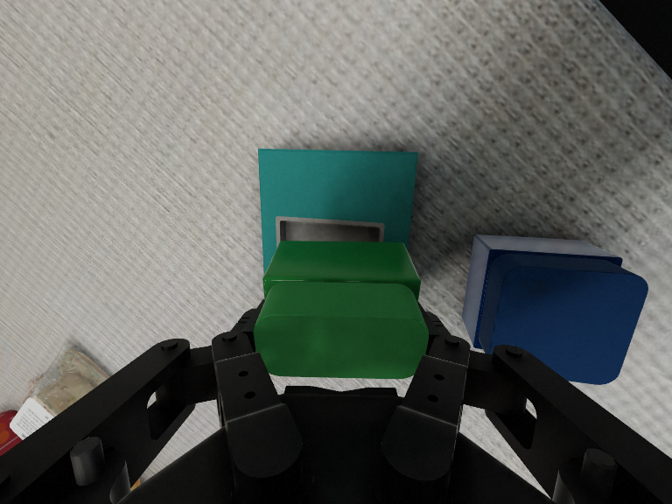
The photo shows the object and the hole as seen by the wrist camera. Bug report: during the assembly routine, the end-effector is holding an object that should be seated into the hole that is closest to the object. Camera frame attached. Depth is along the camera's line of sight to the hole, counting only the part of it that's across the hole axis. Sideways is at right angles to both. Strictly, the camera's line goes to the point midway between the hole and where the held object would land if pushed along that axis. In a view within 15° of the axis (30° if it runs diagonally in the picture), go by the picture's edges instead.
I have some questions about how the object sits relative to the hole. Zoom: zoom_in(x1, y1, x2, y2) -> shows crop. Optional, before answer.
zoom_in(220, 160, 470, 410)
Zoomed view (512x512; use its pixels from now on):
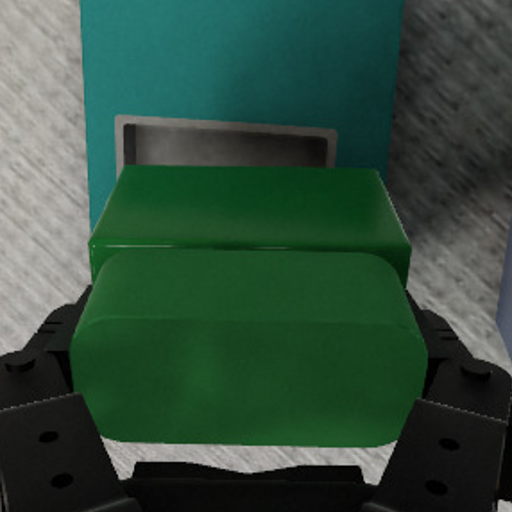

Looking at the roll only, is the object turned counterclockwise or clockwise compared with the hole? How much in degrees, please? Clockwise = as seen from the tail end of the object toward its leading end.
0°

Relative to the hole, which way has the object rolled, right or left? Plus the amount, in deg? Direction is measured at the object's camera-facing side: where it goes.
0°

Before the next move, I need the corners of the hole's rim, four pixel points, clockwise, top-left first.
(122, 122), (328, 137), (314, 330), (128, 306)

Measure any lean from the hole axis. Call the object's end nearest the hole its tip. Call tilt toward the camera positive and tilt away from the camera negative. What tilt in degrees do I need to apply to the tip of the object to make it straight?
-3°

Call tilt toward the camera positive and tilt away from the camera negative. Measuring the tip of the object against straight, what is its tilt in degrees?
+3°

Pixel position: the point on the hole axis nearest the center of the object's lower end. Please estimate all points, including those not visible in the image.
(193, 268)

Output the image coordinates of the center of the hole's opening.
(220, 228)

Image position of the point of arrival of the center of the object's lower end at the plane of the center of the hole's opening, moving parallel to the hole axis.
(266, 233)

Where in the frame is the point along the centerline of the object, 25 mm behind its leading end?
(247, 334)

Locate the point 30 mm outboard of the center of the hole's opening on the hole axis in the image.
(195, 265)

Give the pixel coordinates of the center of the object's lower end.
(248, 274)

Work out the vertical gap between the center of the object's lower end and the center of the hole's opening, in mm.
31.5

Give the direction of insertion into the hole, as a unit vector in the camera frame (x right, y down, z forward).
[0.20, -0.28, 0.94]
